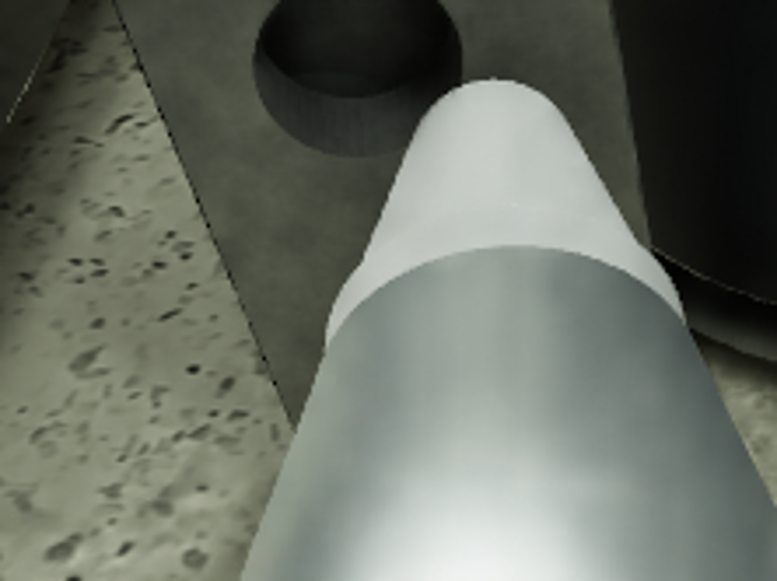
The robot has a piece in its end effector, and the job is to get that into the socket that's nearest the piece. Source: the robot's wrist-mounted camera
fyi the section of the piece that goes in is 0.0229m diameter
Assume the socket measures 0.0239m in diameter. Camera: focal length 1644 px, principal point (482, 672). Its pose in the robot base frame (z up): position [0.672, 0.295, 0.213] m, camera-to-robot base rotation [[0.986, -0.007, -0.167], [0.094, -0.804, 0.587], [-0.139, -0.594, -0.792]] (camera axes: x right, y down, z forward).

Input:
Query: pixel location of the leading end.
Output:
(491, 137)
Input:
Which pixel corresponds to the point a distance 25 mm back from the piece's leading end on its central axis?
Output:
(500, 277)
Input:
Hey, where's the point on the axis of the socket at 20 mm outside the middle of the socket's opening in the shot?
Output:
(370, 173)
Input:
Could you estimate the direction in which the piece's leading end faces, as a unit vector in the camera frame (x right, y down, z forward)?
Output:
[-0.03, -0.79, 0.61]
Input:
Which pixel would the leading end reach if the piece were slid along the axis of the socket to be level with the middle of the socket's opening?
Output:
(485, 108)
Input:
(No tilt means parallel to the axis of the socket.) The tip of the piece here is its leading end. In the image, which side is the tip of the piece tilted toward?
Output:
Right
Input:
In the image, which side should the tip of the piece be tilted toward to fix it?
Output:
Left
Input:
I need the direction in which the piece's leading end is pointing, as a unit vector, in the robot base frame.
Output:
[-0.13, 0.99, -0.01]
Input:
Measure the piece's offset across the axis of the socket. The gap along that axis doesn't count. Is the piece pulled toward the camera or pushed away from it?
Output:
pushed
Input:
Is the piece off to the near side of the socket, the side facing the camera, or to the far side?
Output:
far
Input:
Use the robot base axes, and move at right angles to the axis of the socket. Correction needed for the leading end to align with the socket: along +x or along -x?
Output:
-x
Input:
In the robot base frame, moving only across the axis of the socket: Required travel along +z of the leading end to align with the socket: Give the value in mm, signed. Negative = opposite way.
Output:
+8.3
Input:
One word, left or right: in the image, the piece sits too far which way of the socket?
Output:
right
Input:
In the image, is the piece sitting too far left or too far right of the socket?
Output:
Right
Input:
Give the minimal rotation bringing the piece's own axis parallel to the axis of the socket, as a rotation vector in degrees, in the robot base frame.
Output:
[0, 0, 4]
